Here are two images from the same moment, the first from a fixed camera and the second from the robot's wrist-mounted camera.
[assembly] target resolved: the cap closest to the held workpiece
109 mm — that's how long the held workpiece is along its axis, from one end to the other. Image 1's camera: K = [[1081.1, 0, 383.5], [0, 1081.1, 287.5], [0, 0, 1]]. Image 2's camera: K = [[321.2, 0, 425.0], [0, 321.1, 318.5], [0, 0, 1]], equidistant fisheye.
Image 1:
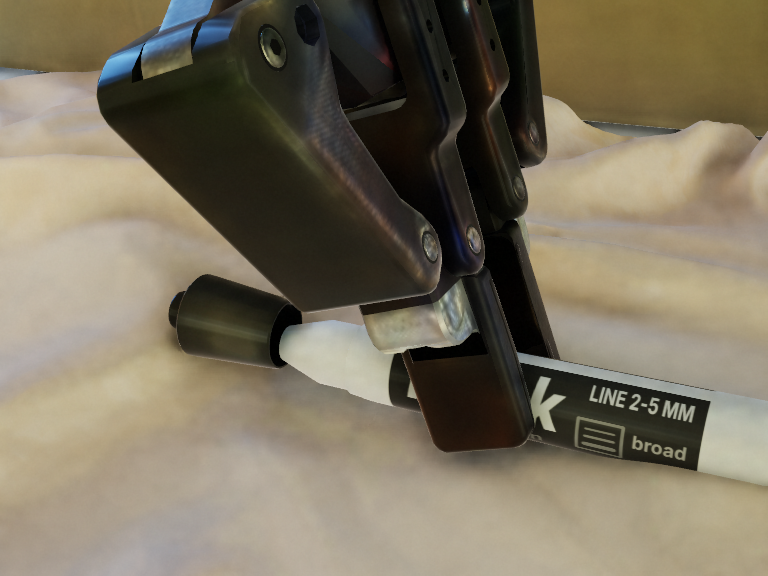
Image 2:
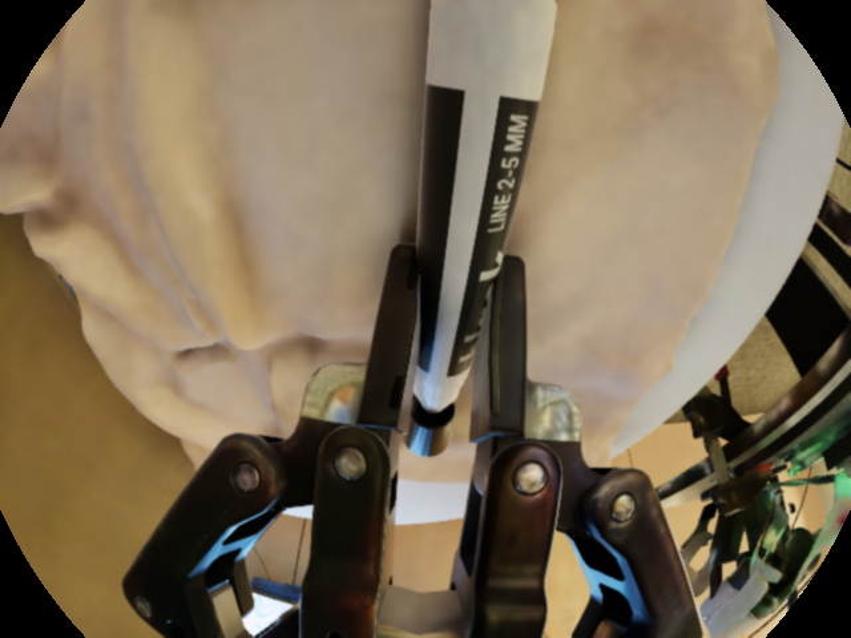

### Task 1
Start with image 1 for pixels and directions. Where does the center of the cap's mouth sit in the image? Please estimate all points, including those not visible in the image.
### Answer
(285, 334)
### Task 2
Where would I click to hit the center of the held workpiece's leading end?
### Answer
(287, 342)
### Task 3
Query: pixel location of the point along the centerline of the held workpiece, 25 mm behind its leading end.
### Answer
(389, 365)
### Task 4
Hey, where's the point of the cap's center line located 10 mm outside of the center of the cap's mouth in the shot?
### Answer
(325, 344)
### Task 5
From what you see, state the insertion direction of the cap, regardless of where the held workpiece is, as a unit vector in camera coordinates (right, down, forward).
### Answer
[-0.91, -0.19, 0.37]
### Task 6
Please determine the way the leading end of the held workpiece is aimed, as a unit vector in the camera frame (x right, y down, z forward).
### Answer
[-0.91, -0.18, 0.37]
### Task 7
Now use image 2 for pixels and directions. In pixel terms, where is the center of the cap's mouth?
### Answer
(432, 407)
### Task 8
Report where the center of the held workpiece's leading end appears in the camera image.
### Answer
(433, 402)
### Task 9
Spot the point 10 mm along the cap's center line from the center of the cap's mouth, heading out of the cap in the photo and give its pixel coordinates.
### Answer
(435, 392)
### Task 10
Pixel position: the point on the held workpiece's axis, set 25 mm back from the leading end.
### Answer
(441, 358)
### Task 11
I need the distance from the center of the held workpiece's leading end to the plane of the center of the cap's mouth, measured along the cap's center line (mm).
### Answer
0.5
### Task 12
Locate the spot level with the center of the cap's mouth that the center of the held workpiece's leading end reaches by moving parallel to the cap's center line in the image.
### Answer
(433, 403)
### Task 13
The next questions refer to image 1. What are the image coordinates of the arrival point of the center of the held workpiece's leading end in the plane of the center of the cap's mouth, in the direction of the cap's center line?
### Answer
(285, 342)
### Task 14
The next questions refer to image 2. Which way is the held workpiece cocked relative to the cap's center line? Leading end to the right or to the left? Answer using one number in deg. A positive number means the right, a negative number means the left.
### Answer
0
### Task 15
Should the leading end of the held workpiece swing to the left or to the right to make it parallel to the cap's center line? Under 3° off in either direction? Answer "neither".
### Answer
neither
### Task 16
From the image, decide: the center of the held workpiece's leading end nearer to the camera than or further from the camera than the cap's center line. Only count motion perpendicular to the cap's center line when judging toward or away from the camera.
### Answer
further
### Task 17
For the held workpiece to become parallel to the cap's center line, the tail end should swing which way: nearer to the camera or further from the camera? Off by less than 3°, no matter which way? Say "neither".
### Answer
neither
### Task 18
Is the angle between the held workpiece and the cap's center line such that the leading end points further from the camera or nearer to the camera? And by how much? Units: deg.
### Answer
1° further
